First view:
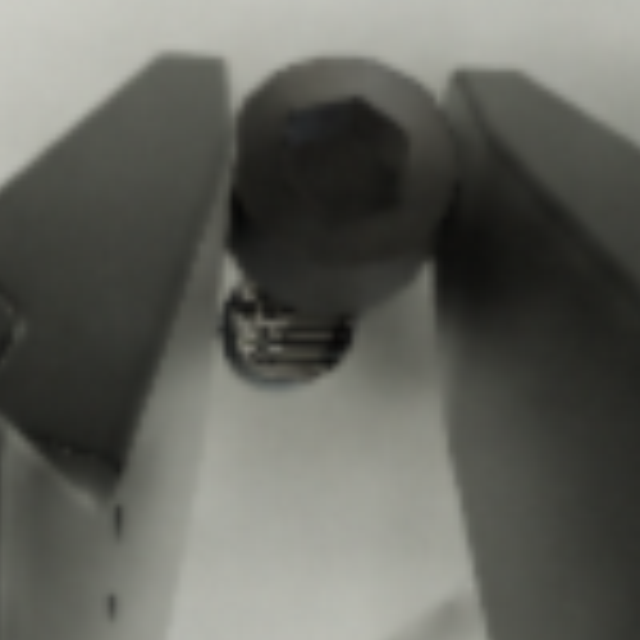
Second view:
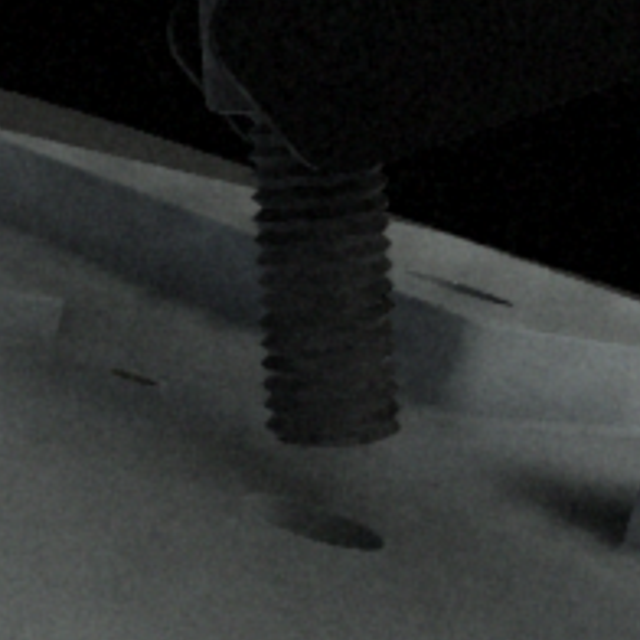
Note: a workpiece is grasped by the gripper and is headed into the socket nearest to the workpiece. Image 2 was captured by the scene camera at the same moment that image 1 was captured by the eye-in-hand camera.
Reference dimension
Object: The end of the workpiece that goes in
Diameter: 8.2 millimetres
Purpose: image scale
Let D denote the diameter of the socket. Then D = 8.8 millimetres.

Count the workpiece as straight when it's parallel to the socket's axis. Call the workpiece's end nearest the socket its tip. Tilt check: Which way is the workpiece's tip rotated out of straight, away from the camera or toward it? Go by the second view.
The tip is rotated 6° away from the camera.

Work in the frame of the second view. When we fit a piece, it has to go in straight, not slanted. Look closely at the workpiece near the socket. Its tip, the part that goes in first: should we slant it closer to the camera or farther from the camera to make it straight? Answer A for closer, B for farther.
A

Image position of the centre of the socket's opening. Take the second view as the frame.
[313, 519]

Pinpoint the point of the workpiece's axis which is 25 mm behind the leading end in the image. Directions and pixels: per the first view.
[338, 178]

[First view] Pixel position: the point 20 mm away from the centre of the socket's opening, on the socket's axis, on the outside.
[307, 340]

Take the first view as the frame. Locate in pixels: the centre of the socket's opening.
[284, 328]

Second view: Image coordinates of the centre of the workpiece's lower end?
[333, 430]

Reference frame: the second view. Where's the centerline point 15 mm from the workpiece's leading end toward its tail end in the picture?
[319, 188]

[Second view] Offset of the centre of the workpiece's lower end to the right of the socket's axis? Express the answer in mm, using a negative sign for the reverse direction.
-1

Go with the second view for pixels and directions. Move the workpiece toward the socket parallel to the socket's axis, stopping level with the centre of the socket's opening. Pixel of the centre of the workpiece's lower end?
[305, 517]

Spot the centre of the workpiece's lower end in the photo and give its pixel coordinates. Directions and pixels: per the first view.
[292, 324]

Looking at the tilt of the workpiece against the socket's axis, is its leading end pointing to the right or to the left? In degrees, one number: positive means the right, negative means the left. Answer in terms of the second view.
20

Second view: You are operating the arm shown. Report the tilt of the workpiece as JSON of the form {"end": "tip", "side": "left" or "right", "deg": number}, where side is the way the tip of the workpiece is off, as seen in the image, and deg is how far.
{"end": "tip", "side": "right", "deg": 20}

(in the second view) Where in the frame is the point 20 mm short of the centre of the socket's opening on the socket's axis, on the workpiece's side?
[411, 211]

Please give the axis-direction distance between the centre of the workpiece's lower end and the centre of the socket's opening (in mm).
6 mm

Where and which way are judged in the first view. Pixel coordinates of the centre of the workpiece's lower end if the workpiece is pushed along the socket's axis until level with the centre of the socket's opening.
[286, 321]

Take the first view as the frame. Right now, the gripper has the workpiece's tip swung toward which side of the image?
Left
